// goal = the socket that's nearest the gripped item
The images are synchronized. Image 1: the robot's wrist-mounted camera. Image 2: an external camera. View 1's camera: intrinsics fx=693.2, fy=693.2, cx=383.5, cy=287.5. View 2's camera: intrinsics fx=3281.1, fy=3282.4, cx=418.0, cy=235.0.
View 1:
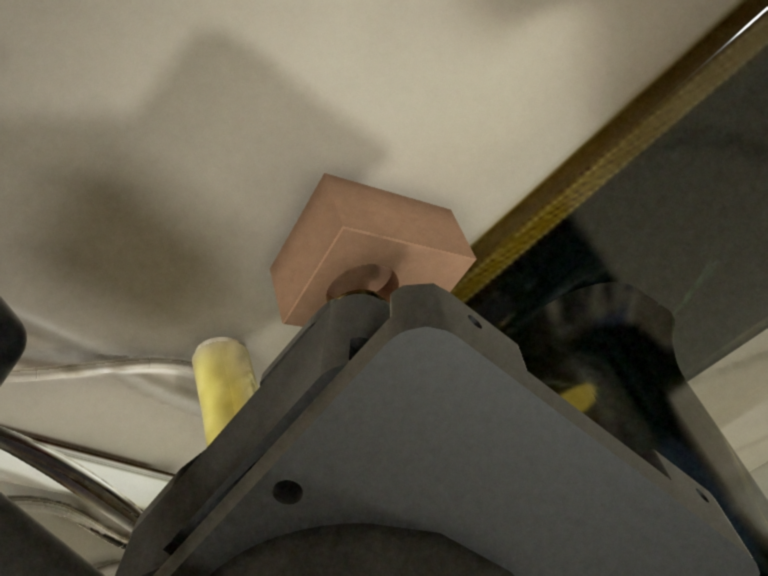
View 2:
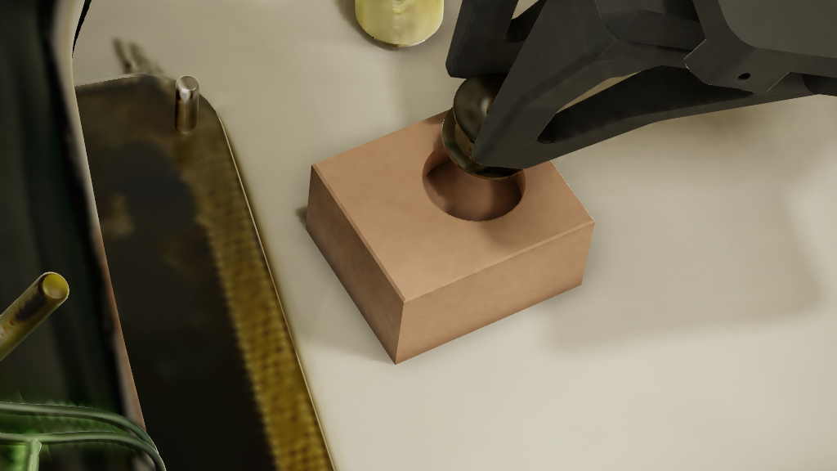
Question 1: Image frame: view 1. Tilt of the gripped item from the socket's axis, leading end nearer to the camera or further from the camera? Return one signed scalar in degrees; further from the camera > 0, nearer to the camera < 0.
10
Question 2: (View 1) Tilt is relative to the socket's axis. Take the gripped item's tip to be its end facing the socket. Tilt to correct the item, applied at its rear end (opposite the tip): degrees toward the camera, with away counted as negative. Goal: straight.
-10°
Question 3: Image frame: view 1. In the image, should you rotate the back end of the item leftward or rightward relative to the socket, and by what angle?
Leftward, 3°
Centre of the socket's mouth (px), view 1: x=362, y=291
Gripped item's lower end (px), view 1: x=355, y=317
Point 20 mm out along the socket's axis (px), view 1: x=380, y=342
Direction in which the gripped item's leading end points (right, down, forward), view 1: [-0.28, -0.59, 0.76]
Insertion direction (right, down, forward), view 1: [-0.27, -0.72, 0.65]
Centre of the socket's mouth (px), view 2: x=473, y=179
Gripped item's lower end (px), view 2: x=487, y=139
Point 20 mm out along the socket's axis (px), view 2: x=483, y=122
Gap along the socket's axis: 9.2 mm
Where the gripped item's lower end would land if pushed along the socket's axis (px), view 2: x=483, y=164
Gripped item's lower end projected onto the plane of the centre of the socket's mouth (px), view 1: x=348, y=294
